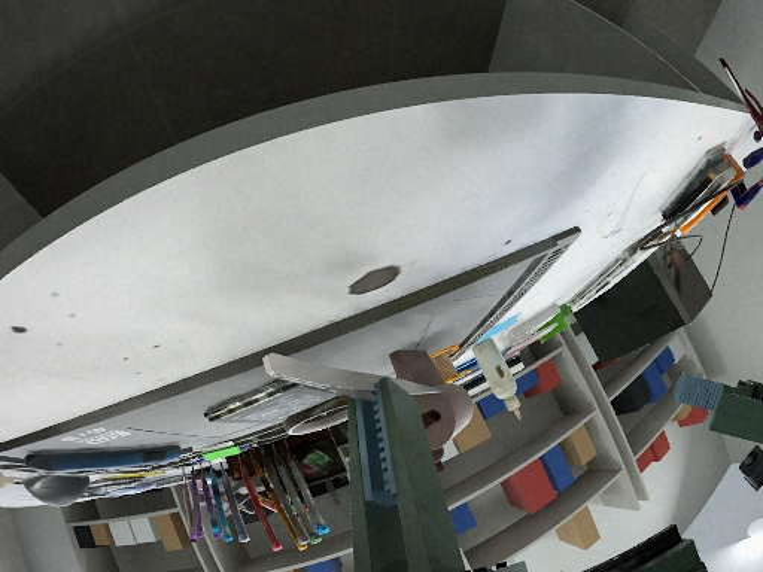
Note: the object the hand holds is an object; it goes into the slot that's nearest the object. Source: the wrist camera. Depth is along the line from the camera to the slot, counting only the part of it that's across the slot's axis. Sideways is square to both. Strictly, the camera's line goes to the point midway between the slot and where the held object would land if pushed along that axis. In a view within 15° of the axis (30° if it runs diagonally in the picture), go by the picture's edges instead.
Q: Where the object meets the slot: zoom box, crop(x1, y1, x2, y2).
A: crop(360, 320, 510, 470)
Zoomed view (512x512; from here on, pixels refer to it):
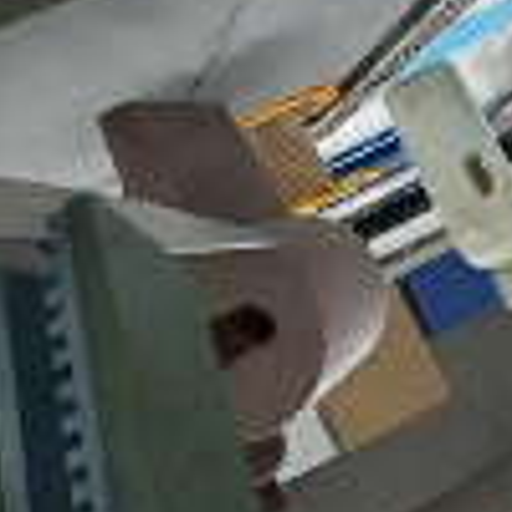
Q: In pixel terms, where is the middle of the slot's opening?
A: (222, 343)
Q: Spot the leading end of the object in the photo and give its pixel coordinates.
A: (239, 267)
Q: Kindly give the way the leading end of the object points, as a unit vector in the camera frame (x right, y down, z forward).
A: [0.45, 0.36, 0.81]
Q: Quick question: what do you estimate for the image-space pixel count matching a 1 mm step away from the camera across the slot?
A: 5.0
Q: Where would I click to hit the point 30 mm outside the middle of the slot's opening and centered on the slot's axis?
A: (158, 377)
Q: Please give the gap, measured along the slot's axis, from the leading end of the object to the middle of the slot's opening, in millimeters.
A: 4
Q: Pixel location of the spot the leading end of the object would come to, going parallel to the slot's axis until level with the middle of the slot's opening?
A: (246, 264)
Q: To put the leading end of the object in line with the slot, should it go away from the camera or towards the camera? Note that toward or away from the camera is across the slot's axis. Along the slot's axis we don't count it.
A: away
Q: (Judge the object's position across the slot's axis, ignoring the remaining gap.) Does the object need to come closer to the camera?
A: No.
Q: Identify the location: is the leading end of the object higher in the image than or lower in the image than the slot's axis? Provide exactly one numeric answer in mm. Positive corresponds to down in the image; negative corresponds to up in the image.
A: -11
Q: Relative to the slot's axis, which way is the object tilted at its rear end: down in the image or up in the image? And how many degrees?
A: 9.6 degrees up
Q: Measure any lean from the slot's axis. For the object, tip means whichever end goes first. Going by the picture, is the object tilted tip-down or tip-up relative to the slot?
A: tip-down
